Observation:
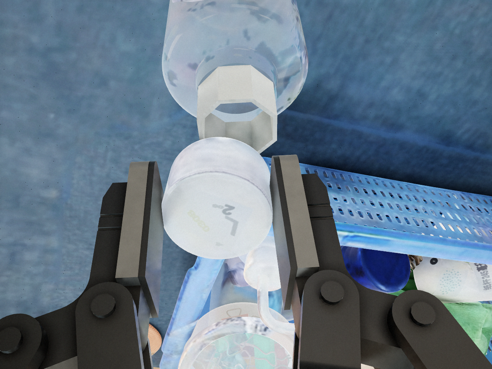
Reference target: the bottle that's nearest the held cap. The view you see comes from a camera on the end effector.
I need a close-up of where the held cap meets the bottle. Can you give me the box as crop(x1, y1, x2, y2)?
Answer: crop(80, 90, 340, 350)
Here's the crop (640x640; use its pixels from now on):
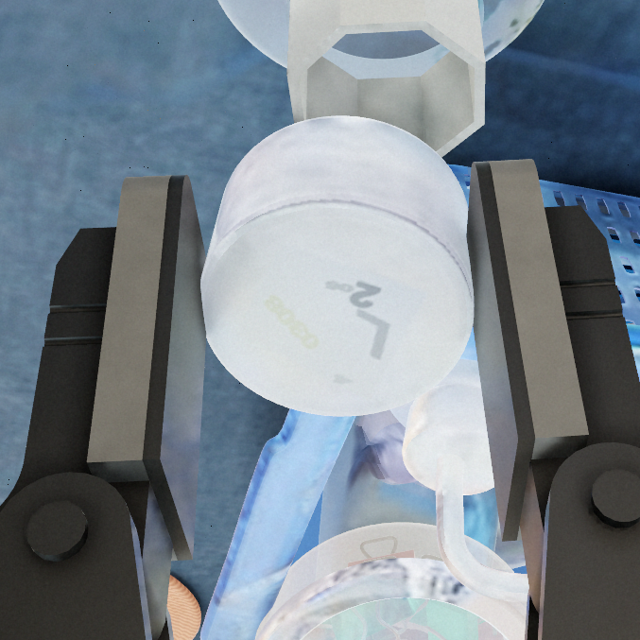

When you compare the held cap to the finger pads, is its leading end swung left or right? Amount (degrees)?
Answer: right, 5°

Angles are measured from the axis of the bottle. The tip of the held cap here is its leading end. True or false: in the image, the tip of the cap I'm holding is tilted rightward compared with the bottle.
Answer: True

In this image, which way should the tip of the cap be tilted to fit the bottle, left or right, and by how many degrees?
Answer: Left, 3 degrees

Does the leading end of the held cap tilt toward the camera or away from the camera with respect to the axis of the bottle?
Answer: away

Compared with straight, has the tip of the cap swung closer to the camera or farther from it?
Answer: farther

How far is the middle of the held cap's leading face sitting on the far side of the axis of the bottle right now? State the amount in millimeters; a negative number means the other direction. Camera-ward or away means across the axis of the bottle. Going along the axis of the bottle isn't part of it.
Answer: 12.1

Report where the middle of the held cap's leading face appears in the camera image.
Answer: (345, 220)

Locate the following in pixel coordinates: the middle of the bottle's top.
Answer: (386, 100)

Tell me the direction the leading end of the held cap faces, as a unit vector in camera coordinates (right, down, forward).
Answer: [0.01, -0.56, 0.83]

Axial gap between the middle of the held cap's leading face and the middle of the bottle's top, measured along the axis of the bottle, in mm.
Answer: 10.1 mm
